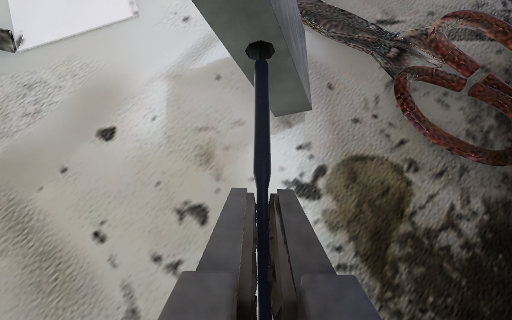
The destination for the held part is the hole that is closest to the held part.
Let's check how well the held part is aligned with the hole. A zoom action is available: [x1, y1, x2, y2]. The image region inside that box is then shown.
[200, 40, 340, 180]
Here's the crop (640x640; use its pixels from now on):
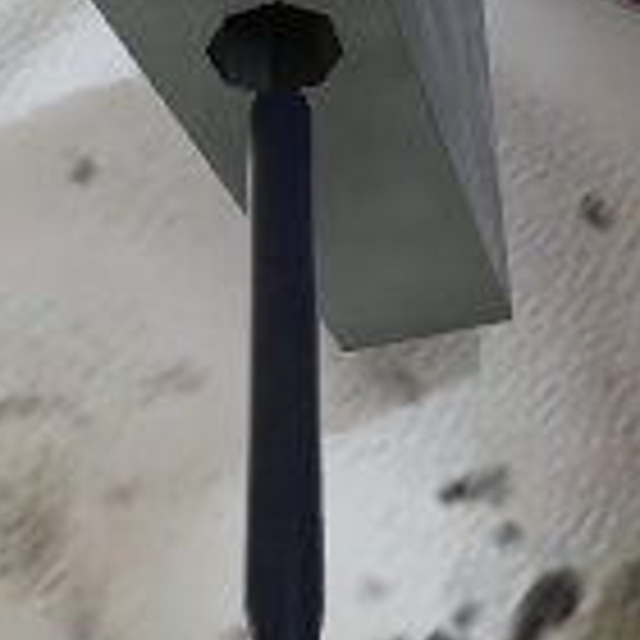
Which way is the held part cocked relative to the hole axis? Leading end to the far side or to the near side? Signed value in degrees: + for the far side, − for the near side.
14
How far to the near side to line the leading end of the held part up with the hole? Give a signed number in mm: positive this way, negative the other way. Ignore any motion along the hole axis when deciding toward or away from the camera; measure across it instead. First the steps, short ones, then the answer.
Leading end at (280, 112), hole at (275, 51)
Gap along the axis ≈ 5.5 mm
Pushed straight in, it lands at (278, 55)
Its miss has a component of 4.2 px to the far side
Scale that way ≈ 8.31 px/mm
Offset = 4.2 / 8.31 = 0.5 mm
Answer: 0.5
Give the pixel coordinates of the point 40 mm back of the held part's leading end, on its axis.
(287, 525)
